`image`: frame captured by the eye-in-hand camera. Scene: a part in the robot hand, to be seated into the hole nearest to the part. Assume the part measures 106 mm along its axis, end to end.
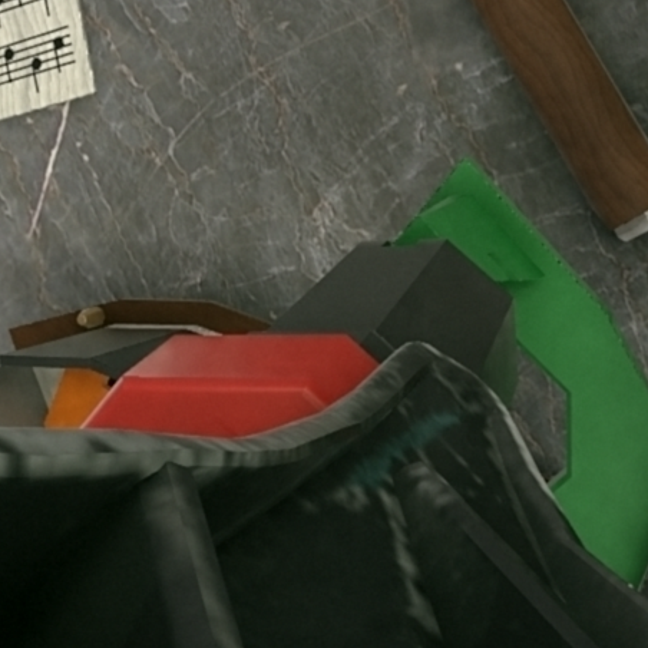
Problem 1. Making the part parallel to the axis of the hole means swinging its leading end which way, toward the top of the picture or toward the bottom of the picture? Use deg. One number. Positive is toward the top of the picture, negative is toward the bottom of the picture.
-9
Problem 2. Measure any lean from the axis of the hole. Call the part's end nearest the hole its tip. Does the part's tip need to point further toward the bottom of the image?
Yes
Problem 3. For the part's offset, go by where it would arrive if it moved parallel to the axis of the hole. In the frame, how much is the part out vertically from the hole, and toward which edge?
28.1 mm, toward the top edge
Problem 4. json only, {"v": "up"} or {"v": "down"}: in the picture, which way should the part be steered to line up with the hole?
{"v": "down"}
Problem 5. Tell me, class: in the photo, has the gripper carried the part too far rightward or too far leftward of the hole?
It has carried it too far leftward.
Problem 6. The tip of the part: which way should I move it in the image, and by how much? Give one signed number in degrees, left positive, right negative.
-5°
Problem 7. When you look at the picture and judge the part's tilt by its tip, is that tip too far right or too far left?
The tip is too far left.
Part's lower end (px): (415, 334)
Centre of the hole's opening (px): (467, 428)
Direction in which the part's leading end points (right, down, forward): [0.36, -0.28, 0.89]
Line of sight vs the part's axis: 21°
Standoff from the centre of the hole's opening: 3.87 cm
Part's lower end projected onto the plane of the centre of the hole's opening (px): (463, 309)
